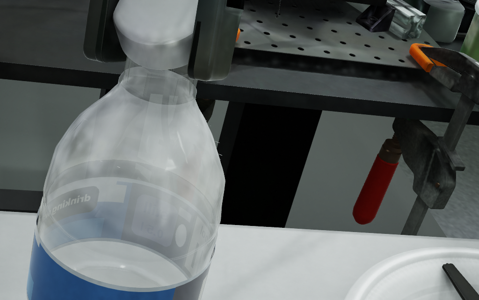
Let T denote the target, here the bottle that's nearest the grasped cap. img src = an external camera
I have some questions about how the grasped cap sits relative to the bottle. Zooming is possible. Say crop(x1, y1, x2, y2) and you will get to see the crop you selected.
crop(100, 0, 250, 150)
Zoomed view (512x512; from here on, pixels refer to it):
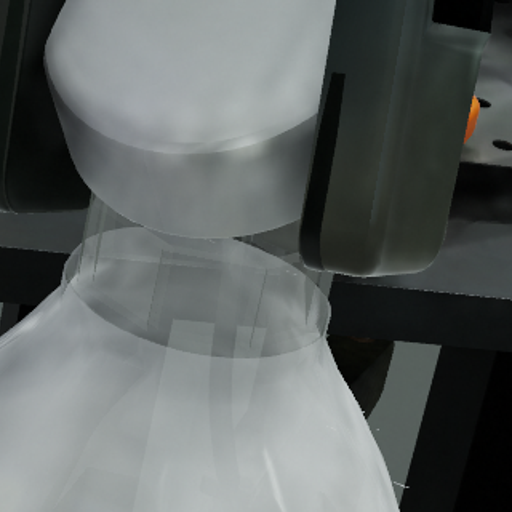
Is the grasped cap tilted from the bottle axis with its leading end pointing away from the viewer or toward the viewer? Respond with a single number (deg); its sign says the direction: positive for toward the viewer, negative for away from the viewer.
-27
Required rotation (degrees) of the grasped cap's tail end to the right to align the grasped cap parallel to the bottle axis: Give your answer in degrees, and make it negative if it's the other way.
17
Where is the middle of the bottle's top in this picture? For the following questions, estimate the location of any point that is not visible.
(216, 205)
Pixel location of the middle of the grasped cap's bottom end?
(231, 115)
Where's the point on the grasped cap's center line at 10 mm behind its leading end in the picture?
(212, 39)
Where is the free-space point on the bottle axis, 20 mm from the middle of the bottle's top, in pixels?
(259, 3)
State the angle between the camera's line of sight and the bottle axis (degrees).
65
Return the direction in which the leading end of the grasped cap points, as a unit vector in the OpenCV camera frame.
[0.09, 0.55, 0.83]
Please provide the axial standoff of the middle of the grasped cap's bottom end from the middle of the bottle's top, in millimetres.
8.9
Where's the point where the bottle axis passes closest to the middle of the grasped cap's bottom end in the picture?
(235, 116)
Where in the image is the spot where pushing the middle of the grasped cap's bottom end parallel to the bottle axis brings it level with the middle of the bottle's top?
(212, 204)
